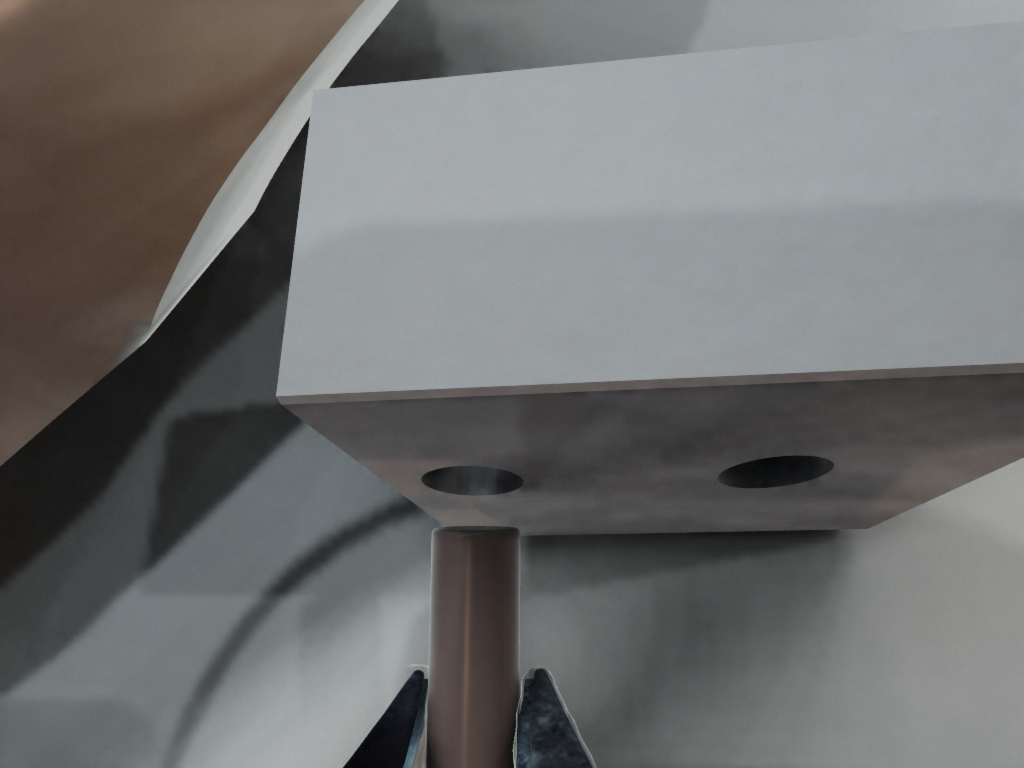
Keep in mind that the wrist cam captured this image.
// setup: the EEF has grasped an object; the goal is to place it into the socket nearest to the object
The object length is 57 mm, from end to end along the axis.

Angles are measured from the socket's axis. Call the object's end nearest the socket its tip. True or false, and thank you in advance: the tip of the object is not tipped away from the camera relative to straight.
True

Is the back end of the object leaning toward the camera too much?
No

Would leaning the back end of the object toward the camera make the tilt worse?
No

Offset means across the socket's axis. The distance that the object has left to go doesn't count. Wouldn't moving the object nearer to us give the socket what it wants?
Yes

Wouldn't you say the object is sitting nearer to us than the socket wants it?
No

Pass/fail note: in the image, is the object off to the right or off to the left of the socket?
Off to the right

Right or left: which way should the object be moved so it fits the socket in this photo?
left

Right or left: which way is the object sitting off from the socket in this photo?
right
